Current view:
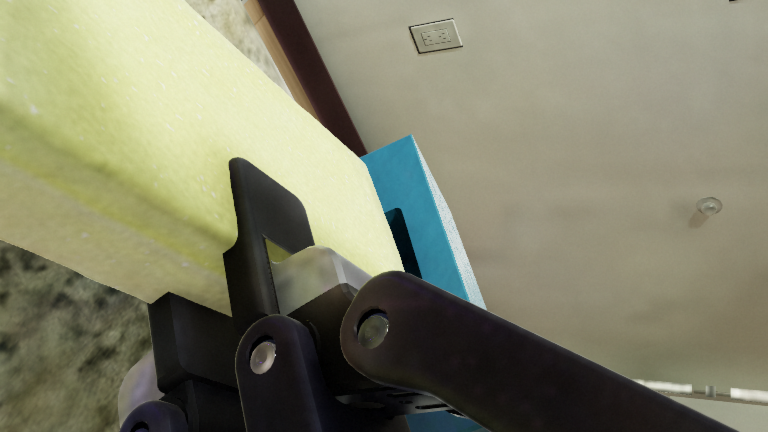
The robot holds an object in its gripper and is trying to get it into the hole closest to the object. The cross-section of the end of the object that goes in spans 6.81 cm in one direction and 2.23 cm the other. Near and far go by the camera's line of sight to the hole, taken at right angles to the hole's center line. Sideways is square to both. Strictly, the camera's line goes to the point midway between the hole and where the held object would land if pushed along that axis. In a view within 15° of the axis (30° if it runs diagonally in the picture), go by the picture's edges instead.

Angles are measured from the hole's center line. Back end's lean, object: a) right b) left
b
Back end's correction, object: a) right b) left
a
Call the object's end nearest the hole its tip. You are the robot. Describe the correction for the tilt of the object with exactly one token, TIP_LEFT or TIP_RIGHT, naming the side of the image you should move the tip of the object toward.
TIP_LEFT
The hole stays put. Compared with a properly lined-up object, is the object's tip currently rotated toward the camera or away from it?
The tip is rotated 9° away from the camera.
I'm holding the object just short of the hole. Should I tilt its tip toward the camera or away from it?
Toward the camera.
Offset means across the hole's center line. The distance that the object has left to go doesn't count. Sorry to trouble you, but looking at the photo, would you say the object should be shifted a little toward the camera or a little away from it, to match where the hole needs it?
toward
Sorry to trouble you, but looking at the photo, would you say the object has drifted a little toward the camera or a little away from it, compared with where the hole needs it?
away
